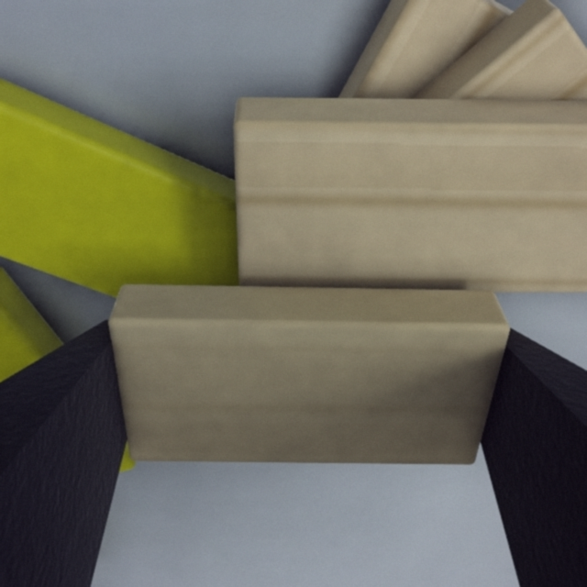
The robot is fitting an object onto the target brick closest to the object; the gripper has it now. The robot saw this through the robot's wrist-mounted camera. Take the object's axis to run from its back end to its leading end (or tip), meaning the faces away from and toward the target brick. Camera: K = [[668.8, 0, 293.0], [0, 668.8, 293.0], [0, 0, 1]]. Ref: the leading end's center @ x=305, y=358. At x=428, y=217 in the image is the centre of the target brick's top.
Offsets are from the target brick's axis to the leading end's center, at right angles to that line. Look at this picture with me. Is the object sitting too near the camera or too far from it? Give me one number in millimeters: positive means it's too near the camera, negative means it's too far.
-13.8 mm

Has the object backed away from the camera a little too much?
Yes

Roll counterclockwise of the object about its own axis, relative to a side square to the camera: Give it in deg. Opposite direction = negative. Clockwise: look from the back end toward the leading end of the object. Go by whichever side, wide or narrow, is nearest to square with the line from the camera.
-4

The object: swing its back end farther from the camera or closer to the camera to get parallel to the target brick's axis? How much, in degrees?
farther, 3°

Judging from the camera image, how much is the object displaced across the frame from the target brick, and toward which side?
15.8 mm toward the left

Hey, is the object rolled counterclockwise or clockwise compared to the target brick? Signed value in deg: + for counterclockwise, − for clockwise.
0

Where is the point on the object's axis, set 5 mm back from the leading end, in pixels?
x=306, y=388

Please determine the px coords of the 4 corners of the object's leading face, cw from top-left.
x=120, y=281, x=494, y=288, x=462, y=424, x=140, y=420

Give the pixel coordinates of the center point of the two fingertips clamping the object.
x=305, y=352

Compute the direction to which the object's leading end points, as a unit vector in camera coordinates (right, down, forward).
[-0.01, -0.56, 0.83]

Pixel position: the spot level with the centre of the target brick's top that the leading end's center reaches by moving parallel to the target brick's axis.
x=304, y=340
